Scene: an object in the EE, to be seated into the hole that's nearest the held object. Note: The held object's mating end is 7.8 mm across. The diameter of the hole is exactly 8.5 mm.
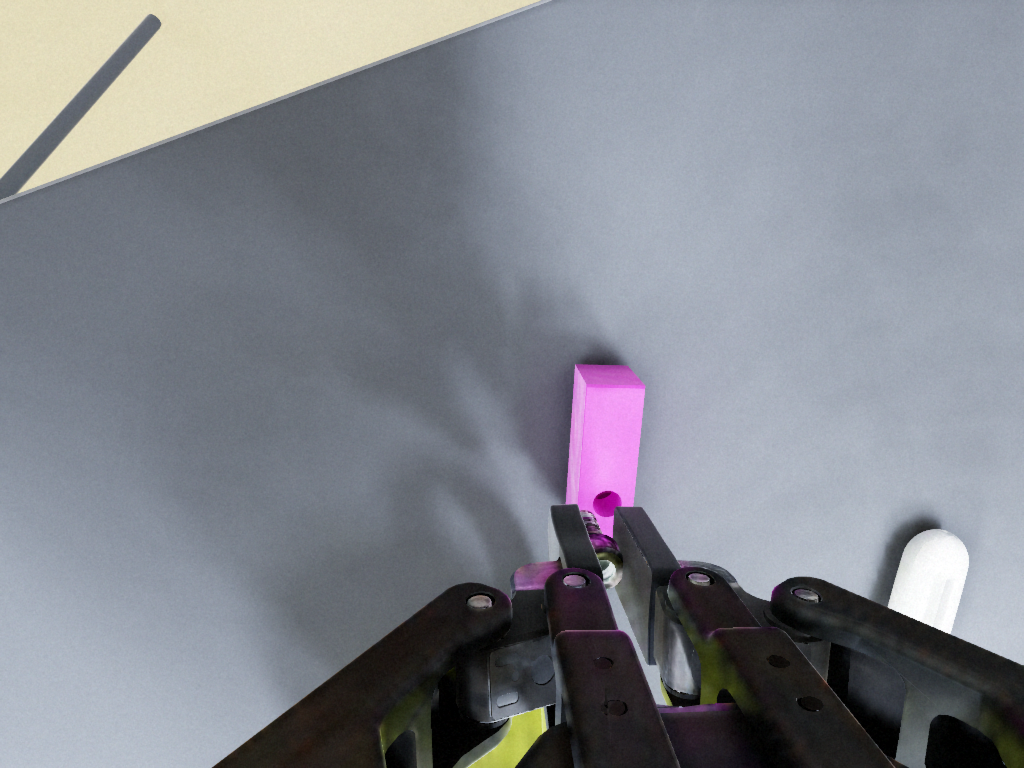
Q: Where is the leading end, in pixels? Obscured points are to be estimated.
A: (582, 522)
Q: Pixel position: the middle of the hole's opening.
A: (607, 504)
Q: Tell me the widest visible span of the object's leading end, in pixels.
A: 28 px
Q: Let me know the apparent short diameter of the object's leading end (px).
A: 24 px
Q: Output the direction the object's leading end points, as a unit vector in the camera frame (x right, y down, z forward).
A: [-0.09, -0.30, 0.95]
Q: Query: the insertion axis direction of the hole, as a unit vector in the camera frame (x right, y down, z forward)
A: [-0.04, -0.28, 0.96]
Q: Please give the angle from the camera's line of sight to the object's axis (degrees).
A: 32 degrees
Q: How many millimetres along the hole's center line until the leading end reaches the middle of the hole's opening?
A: 5.1 mm
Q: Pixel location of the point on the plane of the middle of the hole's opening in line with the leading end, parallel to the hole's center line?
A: (579, 513)
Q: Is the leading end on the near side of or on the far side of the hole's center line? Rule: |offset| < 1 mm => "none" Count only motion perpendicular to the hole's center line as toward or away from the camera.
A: none
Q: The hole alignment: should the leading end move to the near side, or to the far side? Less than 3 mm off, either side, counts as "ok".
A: ok
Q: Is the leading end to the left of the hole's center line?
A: Yes
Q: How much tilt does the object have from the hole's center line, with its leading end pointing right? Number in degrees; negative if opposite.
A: -2
